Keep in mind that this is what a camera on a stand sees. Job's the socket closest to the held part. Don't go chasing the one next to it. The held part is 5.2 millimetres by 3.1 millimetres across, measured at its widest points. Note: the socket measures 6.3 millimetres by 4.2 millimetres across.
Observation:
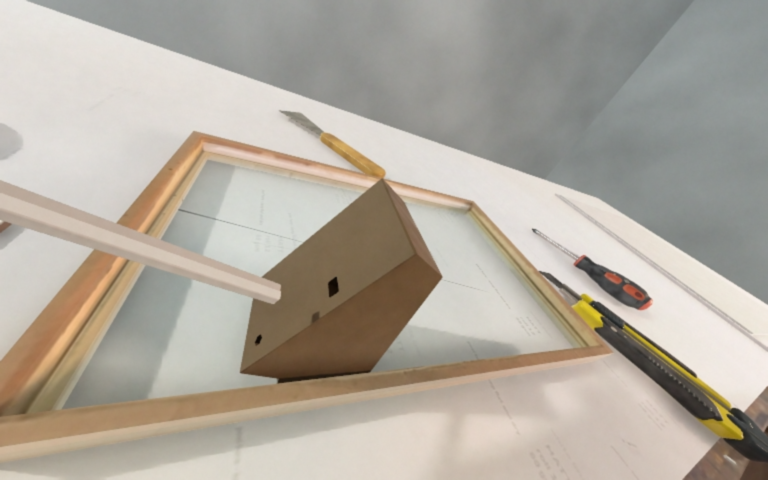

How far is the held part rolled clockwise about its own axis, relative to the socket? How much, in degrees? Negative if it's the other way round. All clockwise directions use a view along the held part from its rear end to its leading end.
3

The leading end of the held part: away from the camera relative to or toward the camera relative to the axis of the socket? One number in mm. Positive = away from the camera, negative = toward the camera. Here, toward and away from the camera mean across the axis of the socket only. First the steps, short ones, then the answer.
Leading end at (277, 294), socket at (333, 286)
Gap along the axis ≈ 14.4 mm
Pushed straight in, it lands at (317, 310)
Its miss has a component of 4.0 px away from the camera
Scale that way ≈ 1.86 px/mm
Offset = 4.0 / 1.86 = 2.2 mm
Final answer: 2.2

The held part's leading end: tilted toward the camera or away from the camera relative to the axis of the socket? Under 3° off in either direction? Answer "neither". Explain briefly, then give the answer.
Leading end at (277, 294)
30 mm back along its center line: (142, 248)
If it were straight, that would be at (146, 242)
The difference has a component of 0.4 px away from the camera
At about 0.47 px/mm, that's 0.4 / 0.47 = 0.9 mm
Its rear end leans asin(0.9 / 30) = 2° that way, so its leading end points toward the camera
Final answer: neither
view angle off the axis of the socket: 54°
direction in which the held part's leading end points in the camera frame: [0.63, 0.45, 0.64]
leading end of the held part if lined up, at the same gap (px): (296, 268)
